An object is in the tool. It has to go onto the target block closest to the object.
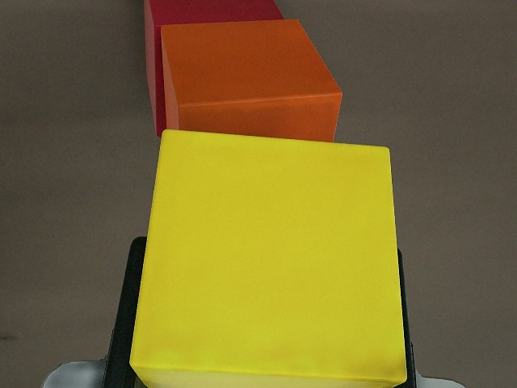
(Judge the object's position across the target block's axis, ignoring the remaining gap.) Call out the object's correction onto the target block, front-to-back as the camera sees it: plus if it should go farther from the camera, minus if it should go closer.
+20.5 mm
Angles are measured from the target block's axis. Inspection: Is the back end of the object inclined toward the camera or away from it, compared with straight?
The back end is inclined 15.5° away from the camera.
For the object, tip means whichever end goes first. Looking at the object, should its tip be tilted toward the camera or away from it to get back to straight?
away
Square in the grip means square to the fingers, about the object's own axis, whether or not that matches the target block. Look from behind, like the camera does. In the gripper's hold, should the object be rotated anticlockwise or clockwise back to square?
It should be rotated anticlockwise by 5.6 degrees.
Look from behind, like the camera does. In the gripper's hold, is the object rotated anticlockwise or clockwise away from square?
It's rotated clockwise by 5.6 degrees.
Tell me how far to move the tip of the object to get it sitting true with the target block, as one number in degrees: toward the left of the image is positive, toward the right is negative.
18.9°
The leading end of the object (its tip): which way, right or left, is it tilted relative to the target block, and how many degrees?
Right, 18.9°
